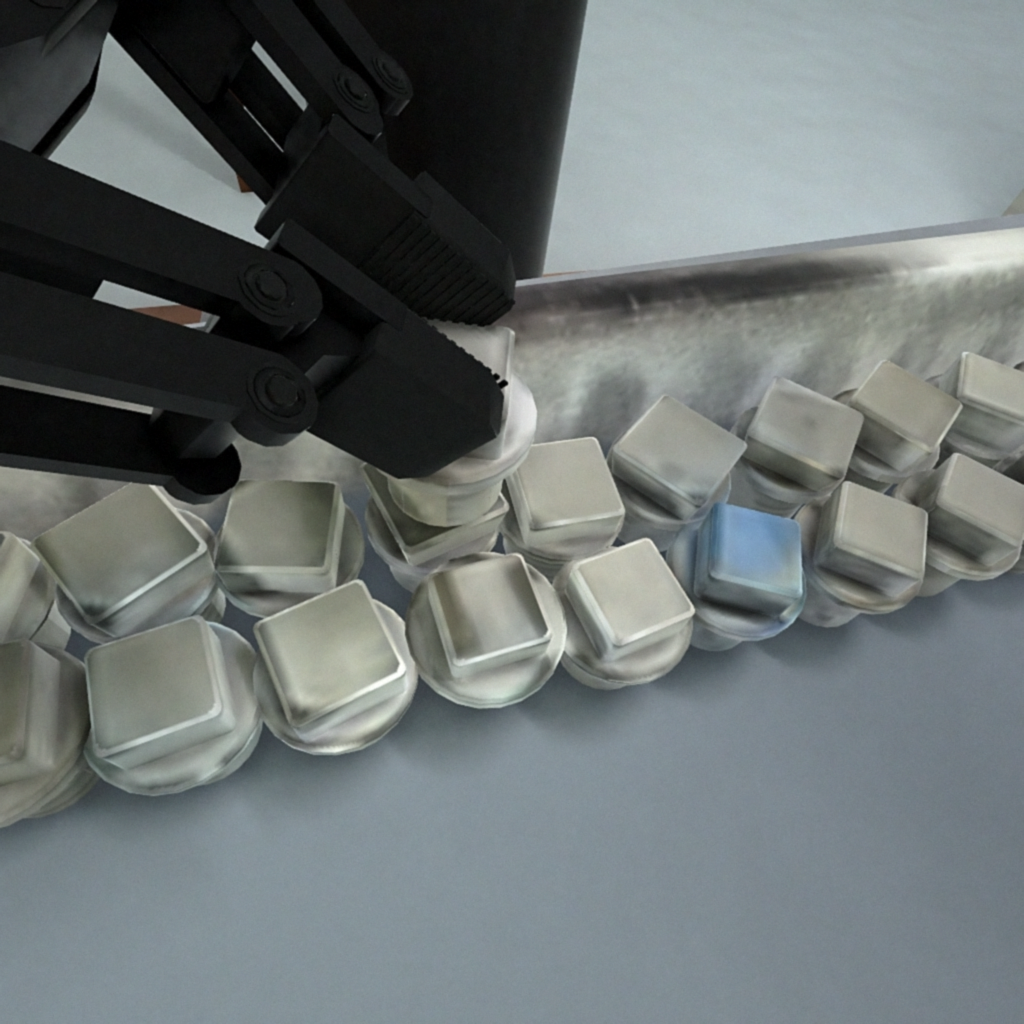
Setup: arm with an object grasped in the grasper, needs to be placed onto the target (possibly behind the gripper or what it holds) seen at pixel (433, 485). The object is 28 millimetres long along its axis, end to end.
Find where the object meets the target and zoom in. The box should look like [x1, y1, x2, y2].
[230, 350, 550, 670]
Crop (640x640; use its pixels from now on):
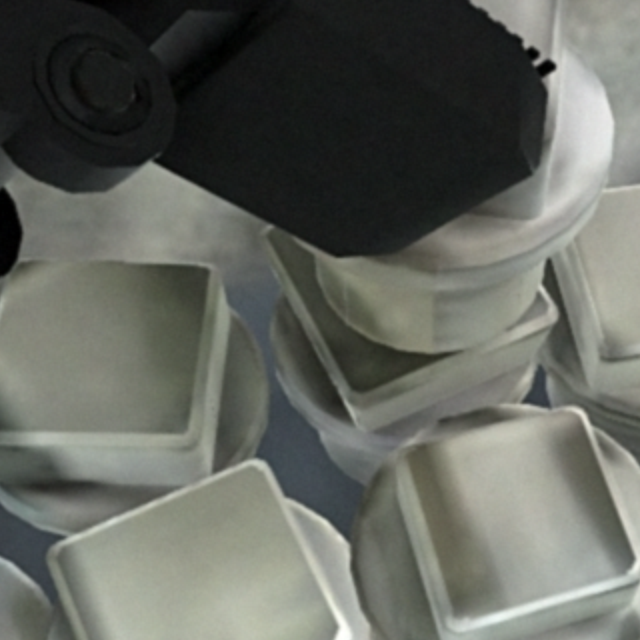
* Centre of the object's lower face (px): (430, 261)
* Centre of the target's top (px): (407, 270)
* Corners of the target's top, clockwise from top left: (251, 226), (457, 149), (566, 314), (350, 408)
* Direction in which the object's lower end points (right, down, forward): [-0.10, 0.53, 0.84]
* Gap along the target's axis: 5.0 mm
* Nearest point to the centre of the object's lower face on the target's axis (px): (407, 237)
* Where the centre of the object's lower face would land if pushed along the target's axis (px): (429, 293)
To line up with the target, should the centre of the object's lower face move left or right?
Left
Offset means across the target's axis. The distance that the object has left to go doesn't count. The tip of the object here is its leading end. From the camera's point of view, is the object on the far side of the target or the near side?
The near side
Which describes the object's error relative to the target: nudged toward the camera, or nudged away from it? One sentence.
It's nudged toward the camera.
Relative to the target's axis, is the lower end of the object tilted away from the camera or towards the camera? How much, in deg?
0°
